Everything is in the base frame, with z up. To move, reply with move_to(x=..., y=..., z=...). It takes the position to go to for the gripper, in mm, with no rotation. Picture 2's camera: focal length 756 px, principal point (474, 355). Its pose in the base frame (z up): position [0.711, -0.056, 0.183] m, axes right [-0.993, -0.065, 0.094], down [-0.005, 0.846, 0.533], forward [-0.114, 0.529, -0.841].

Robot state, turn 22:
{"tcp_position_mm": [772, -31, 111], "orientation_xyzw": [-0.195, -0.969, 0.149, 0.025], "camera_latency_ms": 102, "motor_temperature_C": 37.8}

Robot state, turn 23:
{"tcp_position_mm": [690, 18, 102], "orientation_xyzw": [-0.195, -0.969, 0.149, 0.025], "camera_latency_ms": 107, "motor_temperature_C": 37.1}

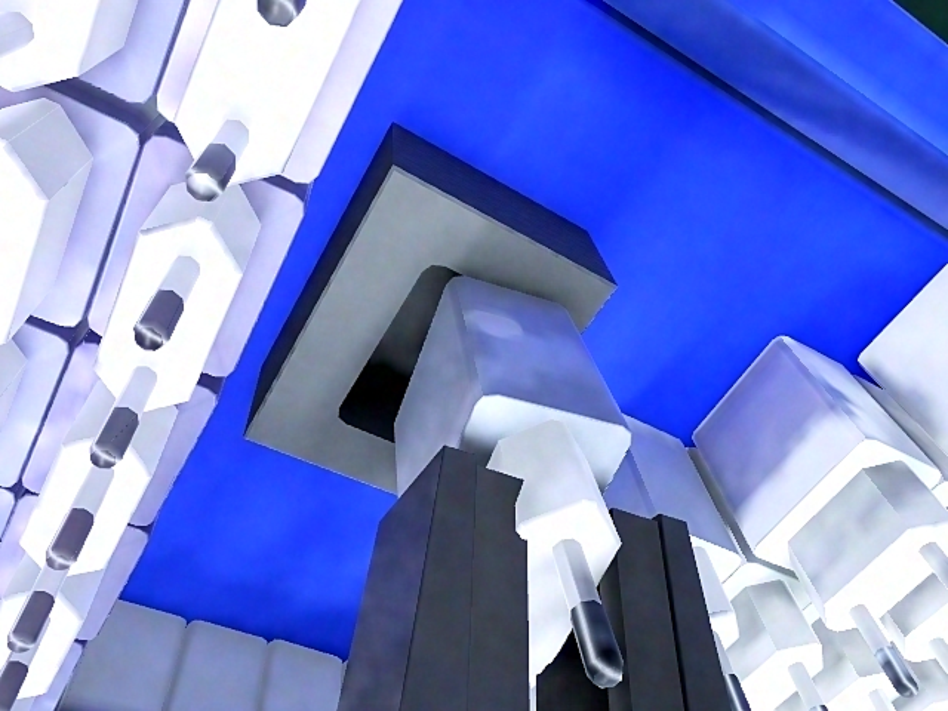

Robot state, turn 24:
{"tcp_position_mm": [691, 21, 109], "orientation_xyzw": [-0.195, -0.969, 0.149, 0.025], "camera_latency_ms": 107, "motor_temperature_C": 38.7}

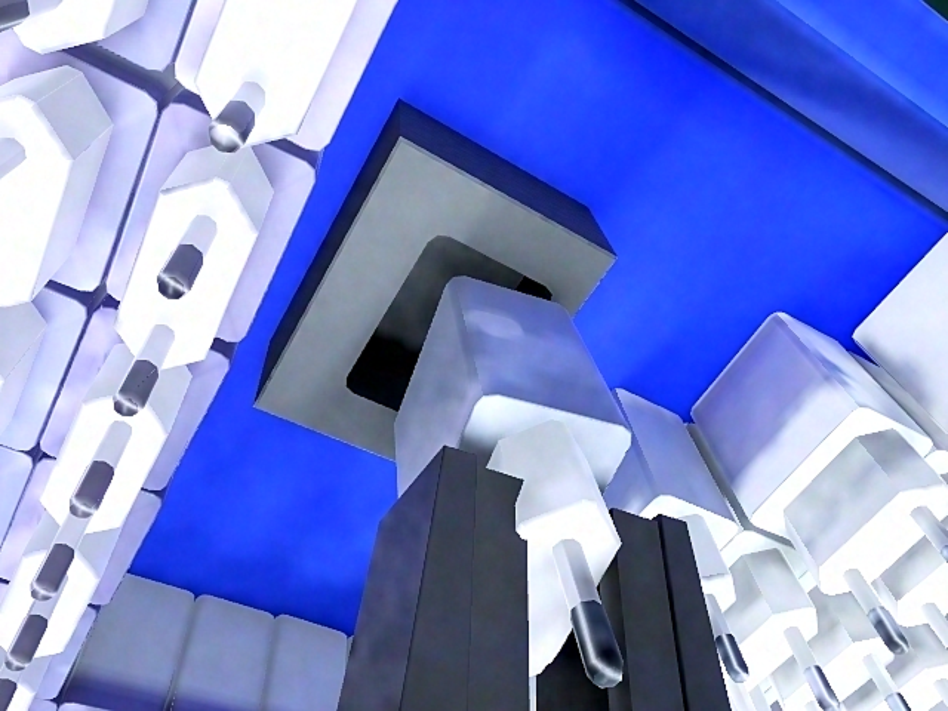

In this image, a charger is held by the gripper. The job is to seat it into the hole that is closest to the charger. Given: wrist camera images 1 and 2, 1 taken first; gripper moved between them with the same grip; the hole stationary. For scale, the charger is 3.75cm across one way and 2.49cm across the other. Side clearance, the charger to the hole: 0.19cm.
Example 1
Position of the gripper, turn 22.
[772, -31, 111]
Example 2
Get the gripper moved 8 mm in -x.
move_to(x=683, y=21, z=109)
